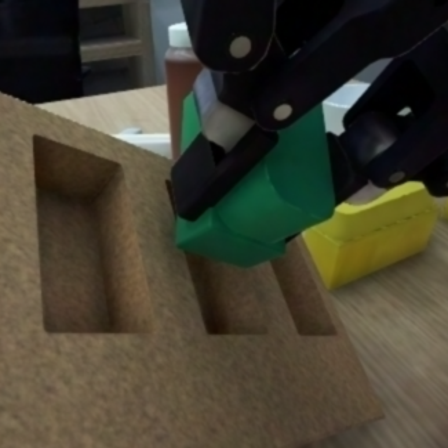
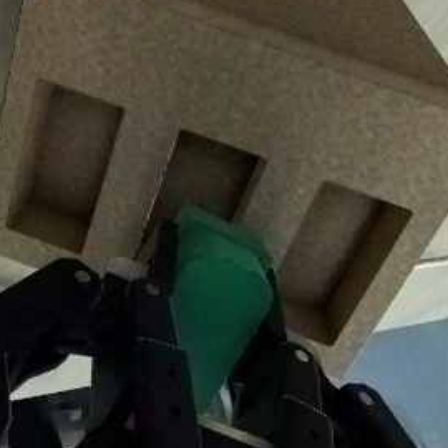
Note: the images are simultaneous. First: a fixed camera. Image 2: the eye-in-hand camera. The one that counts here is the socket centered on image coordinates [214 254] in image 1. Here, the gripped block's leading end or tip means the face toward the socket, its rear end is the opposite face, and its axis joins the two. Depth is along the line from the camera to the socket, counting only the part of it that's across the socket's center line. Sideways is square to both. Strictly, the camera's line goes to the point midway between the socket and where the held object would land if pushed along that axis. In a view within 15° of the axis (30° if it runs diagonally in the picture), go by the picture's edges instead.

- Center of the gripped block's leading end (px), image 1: (214,181)
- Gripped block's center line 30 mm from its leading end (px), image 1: (274,138)
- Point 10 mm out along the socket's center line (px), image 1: (233,240)
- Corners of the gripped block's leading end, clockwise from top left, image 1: (183,98), (244,131), (247,270), (174,247)
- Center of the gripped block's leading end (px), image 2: (182,294)
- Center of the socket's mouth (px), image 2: (193,220)
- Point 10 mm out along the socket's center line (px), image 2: (190,233)
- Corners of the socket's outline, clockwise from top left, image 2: (178,127), (268,159), (206,301), (128,272)
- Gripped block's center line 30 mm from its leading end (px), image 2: (189,336)
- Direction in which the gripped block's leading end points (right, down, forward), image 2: [-0.02, -0.24, 0.97]
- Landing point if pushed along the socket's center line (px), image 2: (186,273)
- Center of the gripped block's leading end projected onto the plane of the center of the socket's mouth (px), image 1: (190,203)
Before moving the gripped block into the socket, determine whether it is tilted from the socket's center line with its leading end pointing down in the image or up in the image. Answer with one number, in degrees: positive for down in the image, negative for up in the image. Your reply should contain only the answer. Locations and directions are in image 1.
-6.5
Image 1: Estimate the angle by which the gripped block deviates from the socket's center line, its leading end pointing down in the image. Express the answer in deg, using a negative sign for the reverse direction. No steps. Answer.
-6.5
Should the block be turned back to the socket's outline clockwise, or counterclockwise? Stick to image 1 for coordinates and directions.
counterclockwise
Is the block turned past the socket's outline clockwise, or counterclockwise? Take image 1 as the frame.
clockwise
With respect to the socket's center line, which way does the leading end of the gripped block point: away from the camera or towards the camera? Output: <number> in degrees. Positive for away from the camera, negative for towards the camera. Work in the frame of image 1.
14.3
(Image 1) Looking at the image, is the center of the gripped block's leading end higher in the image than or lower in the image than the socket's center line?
Higher
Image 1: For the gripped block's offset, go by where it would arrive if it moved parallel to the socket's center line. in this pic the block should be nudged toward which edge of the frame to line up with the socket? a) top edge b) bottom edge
b
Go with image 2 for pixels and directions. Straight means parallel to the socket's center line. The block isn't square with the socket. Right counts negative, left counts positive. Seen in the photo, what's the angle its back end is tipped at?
-9.1°
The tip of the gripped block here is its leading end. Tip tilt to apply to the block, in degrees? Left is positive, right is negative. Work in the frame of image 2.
-9.1°
